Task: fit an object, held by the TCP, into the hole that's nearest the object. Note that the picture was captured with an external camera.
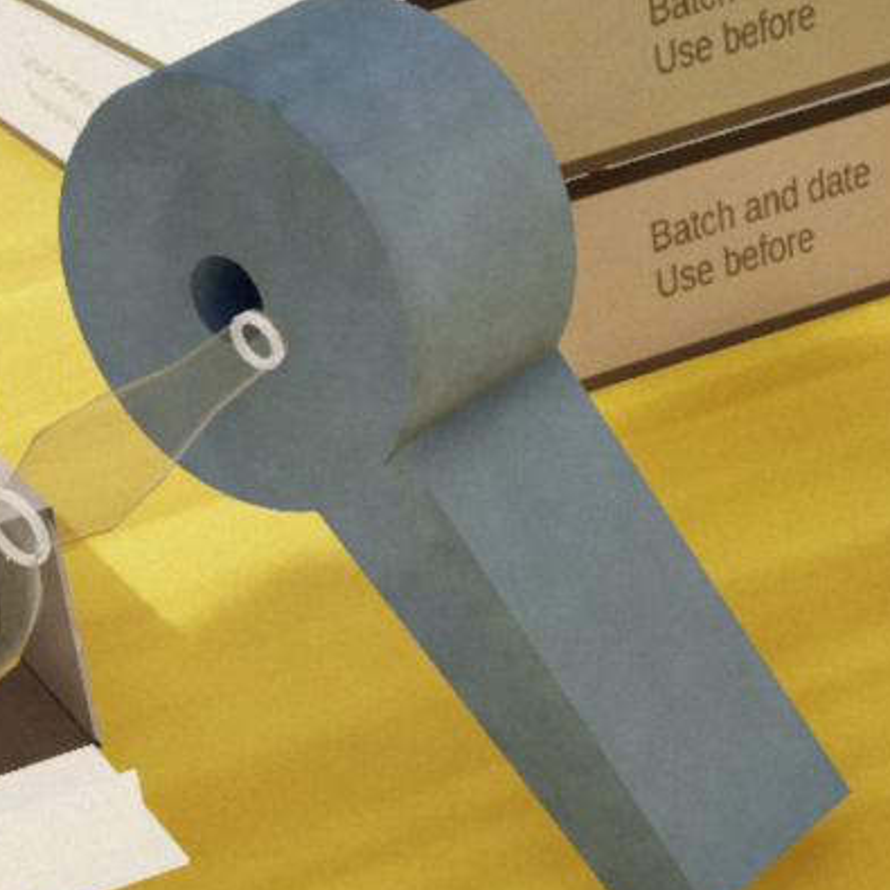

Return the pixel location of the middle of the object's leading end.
[280, 322]
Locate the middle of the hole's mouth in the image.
[226, 300]
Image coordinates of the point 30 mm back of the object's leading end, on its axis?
[33, 514]
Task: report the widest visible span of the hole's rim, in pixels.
96 px
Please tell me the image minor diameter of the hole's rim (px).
64 px
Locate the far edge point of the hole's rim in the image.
[199, 316]
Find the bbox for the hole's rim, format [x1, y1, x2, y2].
[190, 255, 263, 344]
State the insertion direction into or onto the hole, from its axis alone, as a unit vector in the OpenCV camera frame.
[0.69, -0.41, 0.60]
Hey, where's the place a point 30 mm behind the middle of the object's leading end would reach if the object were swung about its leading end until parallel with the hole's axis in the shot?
[27, 470]
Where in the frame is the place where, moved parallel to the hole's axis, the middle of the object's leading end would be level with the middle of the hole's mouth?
[306, 307]
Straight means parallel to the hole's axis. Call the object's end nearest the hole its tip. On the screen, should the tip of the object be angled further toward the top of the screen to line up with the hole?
No
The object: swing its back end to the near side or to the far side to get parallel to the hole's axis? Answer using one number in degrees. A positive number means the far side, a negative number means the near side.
-5
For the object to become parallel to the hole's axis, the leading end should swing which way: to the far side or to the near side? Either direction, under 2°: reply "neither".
Far side
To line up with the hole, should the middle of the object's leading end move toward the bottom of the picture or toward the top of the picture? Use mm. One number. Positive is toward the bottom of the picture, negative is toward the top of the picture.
-3.8
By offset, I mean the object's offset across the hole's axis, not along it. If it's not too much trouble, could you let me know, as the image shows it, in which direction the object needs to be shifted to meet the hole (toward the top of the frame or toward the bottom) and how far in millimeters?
Toward the top of the frame, 3.8 mm
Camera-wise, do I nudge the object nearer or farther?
farther
